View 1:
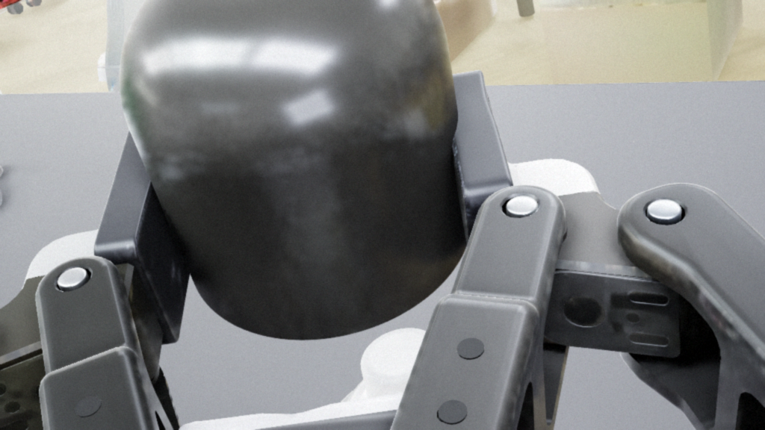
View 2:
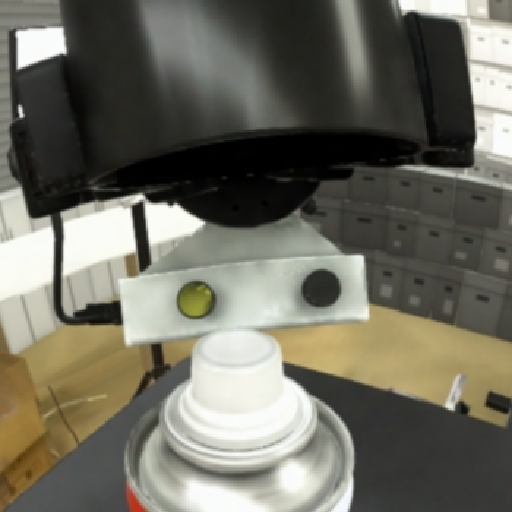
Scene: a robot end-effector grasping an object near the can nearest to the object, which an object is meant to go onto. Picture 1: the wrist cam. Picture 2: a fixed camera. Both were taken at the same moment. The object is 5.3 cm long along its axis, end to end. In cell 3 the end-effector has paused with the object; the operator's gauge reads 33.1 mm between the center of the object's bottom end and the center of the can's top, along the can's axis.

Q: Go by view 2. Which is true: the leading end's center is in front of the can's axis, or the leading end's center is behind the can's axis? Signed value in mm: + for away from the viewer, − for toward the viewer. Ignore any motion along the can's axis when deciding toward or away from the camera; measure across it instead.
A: +1.0

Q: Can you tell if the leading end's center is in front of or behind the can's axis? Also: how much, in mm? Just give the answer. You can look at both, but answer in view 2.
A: 1.0 mm behind

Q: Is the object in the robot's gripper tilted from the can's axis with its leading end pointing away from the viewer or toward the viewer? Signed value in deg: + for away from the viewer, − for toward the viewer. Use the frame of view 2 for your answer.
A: -11

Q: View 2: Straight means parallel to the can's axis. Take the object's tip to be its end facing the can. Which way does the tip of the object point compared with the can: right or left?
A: Right

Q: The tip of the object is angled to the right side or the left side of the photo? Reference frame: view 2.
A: It is angled to the right side.

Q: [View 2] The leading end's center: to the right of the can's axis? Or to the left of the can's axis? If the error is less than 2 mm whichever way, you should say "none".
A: Right
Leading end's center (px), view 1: (329, 228)
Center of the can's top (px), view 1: (398, 352)
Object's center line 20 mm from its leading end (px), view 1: (306, 144)
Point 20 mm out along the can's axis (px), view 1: (372, 275)
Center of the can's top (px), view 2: (236, 346)
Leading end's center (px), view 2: (257, 161)
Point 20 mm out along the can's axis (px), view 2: (231, 240)
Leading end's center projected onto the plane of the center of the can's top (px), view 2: (261, 343)
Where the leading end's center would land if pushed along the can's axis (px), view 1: (376, 360)
